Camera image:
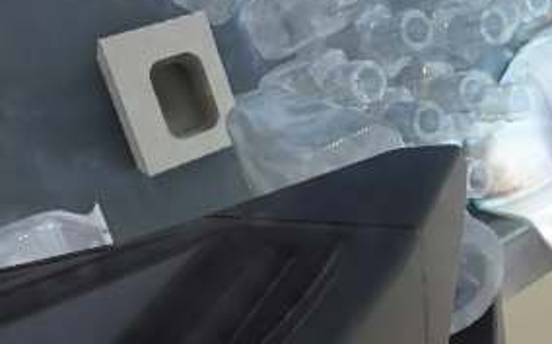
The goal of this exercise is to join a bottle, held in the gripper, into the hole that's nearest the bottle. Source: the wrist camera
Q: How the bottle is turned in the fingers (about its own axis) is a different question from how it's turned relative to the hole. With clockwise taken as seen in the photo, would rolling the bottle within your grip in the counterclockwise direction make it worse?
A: No

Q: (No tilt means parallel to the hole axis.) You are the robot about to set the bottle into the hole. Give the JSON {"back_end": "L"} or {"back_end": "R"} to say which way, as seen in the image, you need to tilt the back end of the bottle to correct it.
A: {"back_end": "R"}

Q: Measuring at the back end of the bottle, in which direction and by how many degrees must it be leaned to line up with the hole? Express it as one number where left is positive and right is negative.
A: -5.6°

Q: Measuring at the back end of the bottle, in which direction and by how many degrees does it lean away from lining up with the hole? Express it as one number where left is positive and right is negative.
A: +5.6°

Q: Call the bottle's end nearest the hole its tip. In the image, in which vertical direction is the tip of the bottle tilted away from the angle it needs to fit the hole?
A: Up

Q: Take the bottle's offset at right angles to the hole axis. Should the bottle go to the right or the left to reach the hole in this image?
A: The left

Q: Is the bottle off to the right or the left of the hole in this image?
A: The right

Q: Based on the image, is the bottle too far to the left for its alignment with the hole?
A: No

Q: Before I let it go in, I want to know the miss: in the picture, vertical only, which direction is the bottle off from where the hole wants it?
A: Down

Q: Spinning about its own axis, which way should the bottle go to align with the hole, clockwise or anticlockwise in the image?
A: It should go clockwise.
